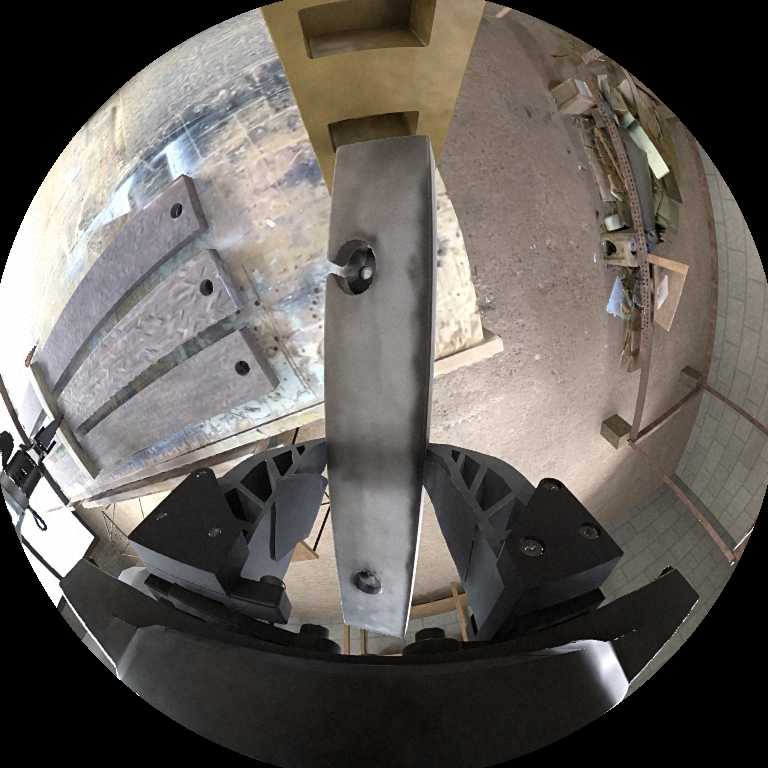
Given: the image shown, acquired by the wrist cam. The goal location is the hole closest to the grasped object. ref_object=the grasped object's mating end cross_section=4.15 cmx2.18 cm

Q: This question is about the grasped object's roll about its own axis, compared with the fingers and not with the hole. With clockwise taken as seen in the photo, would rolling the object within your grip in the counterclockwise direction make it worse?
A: Yes

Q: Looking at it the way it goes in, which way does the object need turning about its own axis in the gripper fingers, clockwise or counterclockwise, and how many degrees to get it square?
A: 16° clockwise

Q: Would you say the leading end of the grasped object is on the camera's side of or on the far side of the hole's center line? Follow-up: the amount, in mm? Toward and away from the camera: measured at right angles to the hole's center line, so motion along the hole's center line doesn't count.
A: 4 mm to the camera's side

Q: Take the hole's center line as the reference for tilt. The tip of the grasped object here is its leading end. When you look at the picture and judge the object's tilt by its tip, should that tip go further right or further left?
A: The tip should go further left.

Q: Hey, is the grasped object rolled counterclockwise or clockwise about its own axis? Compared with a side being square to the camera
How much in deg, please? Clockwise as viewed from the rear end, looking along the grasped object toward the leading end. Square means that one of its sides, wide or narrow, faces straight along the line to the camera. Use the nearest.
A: 17° counterclockwise

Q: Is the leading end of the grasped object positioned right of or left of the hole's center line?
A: right

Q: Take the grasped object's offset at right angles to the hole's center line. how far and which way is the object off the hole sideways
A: 3 mm right

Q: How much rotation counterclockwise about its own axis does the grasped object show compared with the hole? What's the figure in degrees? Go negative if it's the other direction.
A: 17

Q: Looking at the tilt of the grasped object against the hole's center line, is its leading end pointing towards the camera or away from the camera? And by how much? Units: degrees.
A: 1° towards
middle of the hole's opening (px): (374, 131)
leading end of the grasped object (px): (386, 150)
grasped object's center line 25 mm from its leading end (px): (384, 193)
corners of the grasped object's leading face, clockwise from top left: (336, 145), (426, 131), (433, 159), (354, 168)
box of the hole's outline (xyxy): [325, 110, 419, 153]
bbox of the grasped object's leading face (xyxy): [336, 131, 433, 168]
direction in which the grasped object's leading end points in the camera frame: [0.02, -0.98, -0.18]
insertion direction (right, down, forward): [-0.21, -0.97, -0.11]
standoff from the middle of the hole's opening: 19 mm
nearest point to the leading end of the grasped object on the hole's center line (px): (382, 156)
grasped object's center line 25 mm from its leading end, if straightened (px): (399, 190)
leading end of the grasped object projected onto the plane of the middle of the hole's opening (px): (377, 125)
